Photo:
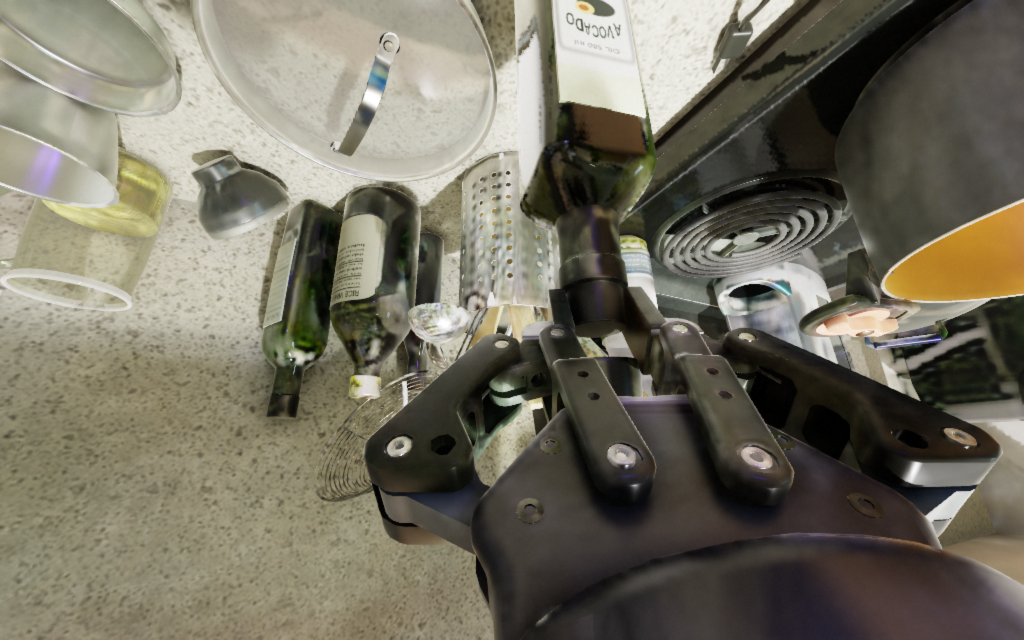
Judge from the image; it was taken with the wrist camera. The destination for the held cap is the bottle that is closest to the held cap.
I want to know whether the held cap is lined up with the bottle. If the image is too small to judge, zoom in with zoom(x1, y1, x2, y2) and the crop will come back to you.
zoom(550, 280, 660, 390)
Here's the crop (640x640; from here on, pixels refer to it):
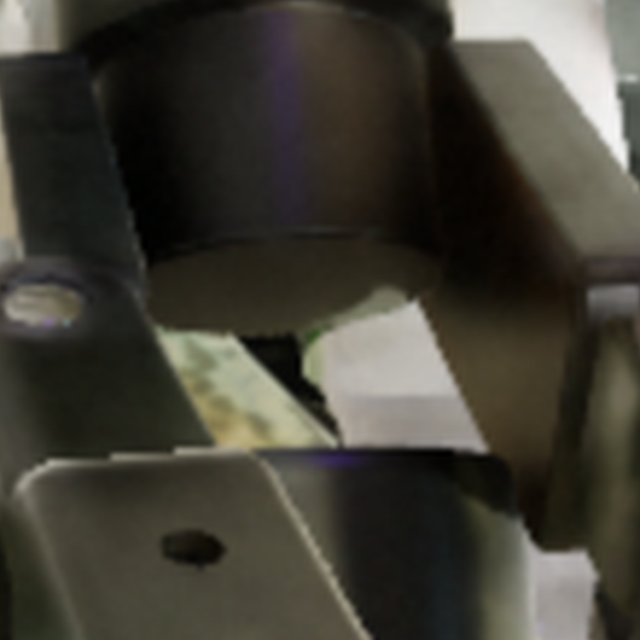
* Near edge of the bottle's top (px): (270, 235)
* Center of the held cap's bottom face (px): (294, 472)
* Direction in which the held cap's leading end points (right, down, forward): [-0.01, -0.97, 0.23]
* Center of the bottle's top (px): (275, 289)
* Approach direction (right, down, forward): [-0.02, -0.94, 0.34]
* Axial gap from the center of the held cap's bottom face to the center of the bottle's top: 15.2 mm
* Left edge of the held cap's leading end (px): (79, 481)
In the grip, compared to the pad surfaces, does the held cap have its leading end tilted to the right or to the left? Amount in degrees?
Hard to tell from this view: somewhere between 28° left and 12° right. A closer look or another angle would help.
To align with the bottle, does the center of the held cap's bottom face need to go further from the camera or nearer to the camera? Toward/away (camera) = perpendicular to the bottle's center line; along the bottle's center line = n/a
Further
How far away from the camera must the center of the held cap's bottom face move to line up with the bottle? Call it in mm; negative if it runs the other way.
5.7
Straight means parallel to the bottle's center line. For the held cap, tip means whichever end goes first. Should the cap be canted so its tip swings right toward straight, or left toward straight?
Left
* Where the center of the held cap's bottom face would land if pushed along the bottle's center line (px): (273, 265)
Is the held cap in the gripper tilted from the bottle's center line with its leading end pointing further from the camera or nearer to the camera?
Nearer
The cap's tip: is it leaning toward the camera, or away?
toward
